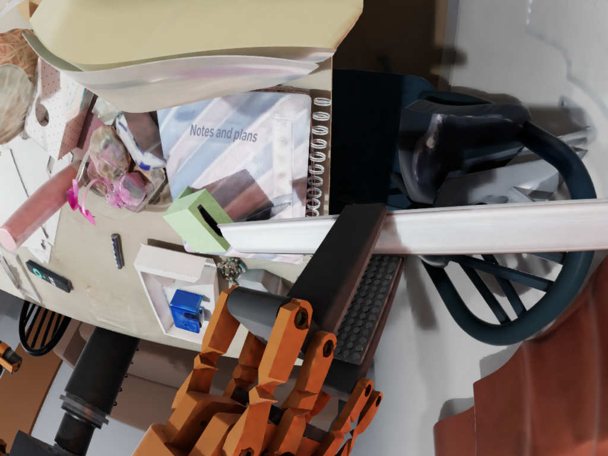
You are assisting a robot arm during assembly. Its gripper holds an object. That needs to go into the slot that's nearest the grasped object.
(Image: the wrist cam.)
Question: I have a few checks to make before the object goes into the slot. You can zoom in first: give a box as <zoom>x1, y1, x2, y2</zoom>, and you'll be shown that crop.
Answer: <zoom>170, 160, 380, 370</zoom>
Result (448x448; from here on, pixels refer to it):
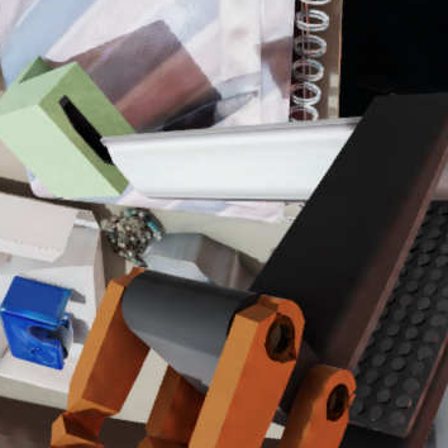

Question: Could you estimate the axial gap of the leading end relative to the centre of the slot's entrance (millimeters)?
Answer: 30 mm

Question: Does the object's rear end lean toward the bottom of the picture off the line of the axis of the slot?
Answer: Yes

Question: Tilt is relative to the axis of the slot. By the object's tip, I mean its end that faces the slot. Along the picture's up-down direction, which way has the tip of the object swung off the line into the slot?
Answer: Upward

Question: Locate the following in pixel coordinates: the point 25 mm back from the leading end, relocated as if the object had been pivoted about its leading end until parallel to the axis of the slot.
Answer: (167, 167)

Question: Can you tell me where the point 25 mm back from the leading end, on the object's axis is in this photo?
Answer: (173, 170)

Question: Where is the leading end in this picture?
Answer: (125, 171)

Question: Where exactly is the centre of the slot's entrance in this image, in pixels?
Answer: (91, 136)

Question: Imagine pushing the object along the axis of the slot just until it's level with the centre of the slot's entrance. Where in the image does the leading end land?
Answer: (83, 174)

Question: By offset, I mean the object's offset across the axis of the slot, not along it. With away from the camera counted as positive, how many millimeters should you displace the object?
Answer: 6 mm

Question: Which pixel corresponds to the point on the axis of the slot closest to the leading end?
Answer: (133, 129)

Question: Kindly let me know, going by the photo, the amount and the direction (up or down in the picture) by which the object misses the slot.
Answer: Down, 14 mm

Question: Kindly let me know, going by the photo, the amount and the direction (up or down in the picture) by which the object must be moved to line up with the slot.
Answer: Up, 14 mm

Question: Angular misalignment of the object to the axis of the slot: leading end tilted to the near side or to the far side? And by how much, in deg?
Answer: Near side, 5°

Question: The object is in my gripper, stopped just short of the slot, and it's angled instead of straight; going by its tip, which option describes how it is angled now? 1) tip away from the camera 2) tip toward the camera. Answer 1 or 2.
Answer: 2

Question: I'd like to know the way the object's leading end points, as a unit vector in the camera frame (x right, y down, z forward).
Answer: [-0.80, 0.04, 0.59]

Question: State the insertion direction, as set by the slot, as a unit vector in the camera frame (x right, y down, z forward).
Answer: [-0.74, 0.08, 0.67]
